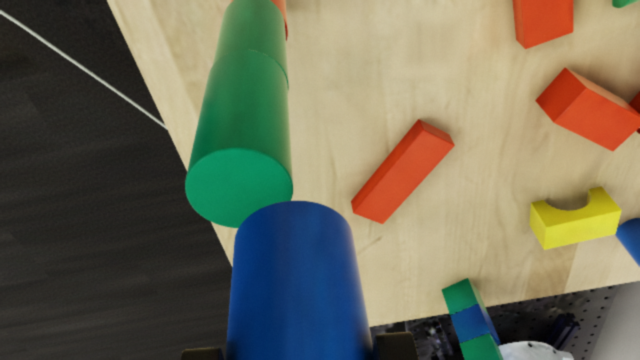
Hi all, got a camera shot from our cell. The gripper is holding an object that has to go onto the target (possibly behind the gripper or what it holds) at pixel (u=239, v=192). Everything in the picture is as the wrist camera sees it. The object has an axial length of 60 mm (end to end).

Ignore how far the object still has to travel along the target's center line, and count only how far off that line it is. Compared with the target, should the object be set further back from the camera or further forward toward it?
Further forward
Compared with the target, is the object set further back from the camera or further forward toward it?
Further back
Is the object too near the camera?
No
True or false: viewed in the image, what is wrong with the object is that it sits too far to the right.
True
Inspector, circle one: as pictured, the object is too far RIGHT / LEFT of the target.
Right
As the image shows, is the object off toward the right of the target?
Yes
